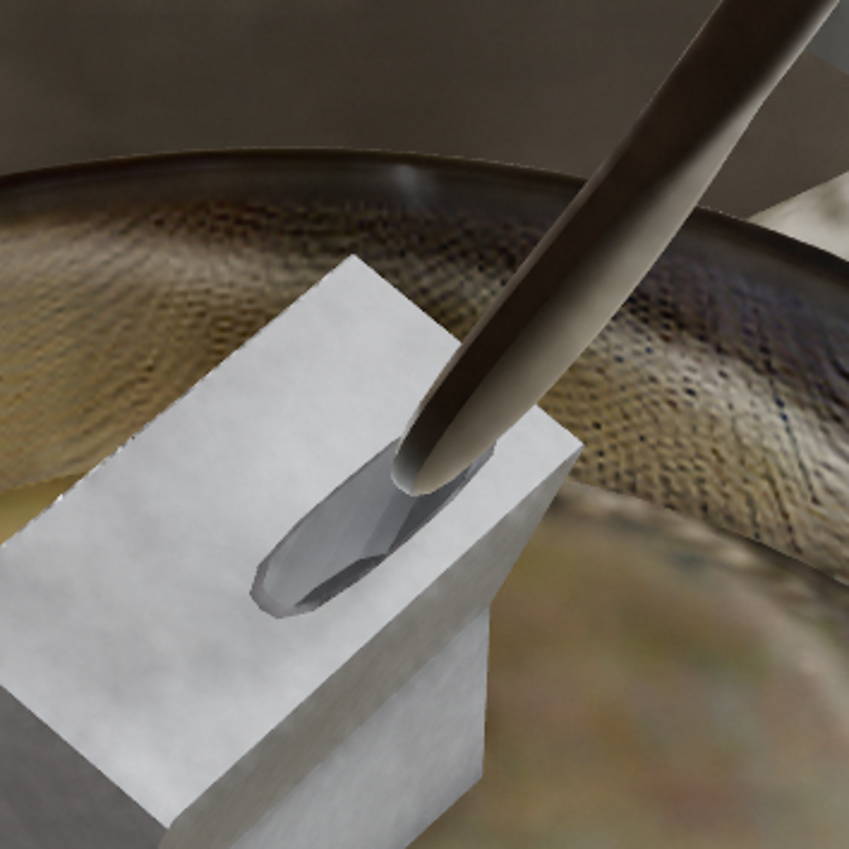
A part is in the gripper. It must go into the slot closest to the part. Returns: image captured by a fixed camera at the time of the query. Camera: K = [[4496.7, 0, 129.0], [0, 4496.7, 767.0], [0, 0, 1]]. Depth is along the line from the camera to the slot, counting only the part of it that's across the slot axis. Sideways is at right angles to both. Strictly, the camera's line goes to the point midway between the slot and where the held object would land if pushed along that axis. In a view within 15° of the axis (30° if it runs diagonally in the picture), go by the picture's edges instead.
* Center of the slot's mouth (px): (377, 508)
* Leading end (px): (441, 462)
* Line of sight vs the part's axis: 42 degrees
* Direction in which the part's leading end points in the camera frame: [-0.35, 0.48, 0.80]
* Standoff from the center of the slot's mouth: 26.3 mm
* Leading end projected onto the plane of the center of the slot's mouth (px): (365, 600)
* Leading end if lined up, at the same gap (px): (453, 369)
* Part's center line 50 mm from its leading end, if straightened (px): (607, 165)
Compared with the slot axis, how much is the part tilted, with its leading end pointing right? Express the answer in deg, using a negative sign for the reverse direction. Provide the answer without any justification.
-5
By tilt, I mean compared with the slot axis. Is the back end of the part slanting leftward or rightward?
It slants rightward.
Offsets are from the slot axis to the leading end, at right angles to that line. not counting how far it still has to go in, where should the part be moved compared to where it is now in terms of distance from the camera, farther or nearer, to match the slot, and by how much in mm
farther, 12.9 mm
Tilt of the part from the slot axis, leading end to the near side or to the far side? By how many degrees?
Far side, 1 degree
